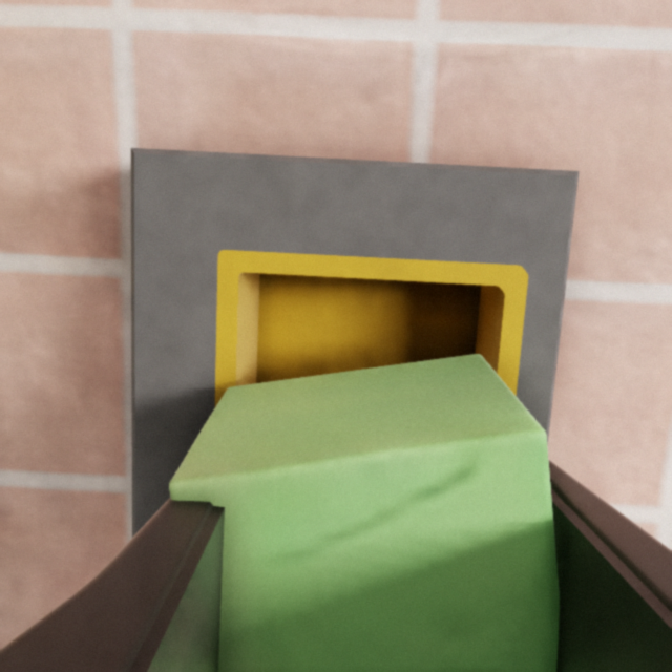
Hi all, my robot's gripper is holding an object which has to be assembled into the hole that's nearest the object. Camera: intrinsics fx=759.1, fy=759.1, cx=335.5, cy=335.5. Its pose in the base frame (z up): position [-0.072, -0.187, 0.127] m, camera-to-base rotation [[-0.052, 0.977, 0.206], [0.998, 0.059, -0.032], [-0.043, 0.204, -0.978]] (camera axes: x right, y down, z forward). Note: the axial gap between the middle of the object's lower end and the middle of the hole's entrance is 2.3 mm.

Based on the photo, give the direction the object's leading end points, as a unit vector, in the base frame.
[0.00, -0.06, -1.00]
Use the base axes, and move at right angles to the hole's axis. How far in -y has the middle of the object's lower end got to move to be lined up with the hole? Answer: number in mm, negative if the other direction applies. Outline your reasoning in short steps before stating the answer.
Move right ≈ -1.0 mm, along [-0.05, 1.00, 0.00]
Move away from the camera ≈ -10.9 mm, along [1.00, 0.05, 0.00]
y: -1.0 × 1.0 + -10.9 × 0.05 = -1.5 mm
Answer: 1.5
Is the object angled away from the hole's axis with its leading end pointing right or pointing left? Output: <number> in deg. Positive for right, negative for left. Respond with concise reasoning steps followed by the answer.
Leading end at (369, 490)
30 mm back along its center line: (386, 614)
If it were straight, that would be at (369, 613)
The difference has a component of 17.3 px right
At about 10.25 px/mm, that's 17.3 / 10.25 = 1.7 mm
Its rear end leans asin(1.7 / 30) = 3° that way, so its leading end points left
Answer: -3
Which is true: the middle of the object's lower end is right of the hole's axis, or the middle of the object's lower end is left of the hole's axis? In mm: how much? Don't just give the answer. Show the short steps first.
Leading end at (369, 490), hole at (363, 409)
Gap along the axis ≈ 2.3 mm
Pushed straight in, it lands at (369, 483)
Its miss has a component of 6.9 px right
Scale that way ≈ 7.26 px/mm
Offset = 6.9 / 7.26 = 1.0 mm
Answer: right, 1.0 mm
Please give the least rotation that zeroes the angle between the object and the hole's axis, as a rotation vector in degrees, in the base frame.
[3, 0, 0]
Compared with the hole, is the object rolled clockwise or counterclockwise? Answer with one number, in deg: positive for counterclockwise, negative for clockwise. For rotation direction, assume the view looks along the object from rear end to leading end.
11
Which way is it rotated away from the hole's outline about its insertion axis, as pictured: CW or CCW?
CCW
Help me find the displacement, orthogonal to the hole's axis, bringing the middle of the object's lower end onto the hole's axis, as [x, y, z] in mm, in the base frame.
[-10.8, -1.5, 0.0]
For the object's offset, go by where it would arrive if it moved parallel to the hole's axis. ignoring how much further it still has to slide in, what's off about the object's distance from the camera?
it's too far
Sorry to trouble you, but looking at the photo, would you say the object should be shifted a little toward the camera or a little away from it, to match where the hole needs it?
toward
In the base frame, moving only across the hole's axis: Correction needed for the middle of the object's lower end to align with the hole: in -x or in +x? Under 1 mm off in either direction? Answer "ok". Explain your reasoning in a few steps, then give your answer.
Move right ≈ -1.0 mm, along [-0.05, 1.00, 0.00]
Move away from the camera ≈ -10.9 mm, along [1.00, 0.05, 0.00]
x: -1.0 × -0.05 + -10.9 × 1.0 = -10.8 mm
Answer: -x
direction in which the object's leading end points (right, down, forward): [-0.01, -0.20, 0.98]
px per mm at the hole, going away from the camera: 7.0
